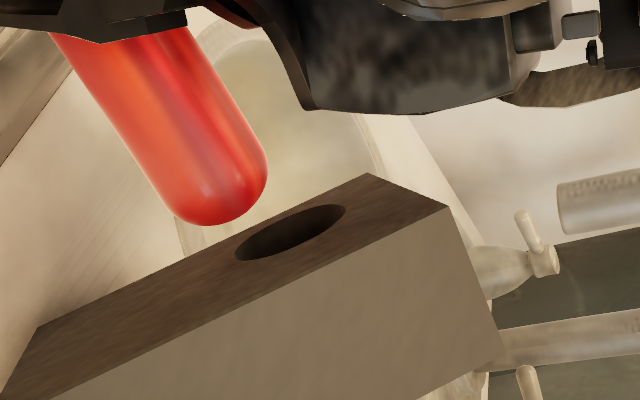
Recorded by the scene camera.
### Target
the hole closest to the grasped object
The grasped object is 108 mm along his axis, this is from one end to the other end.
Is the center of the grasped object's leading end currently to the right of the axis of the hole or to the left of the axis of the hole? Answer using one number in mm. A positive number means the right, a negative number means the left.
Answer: -8.0

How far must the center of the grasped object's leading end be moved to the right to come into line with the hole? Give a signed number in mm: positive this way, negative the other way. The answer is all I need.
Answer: 8.0

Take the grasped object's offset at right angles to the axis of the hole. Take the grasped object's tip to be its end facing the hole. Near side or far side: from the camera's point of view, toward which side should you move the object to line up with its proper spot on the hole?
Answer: Near side

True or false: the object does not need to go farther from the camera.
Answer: True

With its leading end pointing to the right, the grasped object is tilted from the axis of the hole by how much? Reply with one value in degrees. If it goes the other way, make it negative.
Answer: 10

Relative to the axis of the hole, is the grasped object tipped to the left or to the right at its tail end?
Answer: left

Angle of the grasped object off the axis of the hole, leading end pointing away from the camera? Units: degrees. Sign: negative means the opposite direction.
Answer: -7

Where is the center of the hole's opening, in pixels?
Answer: [289, 230]

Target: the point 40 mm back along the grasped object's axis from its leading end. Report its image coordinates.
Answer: [139, 67]

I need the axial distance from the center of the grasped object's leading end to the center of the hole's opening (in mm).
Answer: 6.4 mm

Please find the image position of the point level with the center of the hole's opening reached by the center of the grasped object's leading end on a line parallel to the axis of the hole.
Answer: [254, 239]

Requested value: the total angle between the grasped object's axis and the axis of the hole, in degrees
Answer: 13°
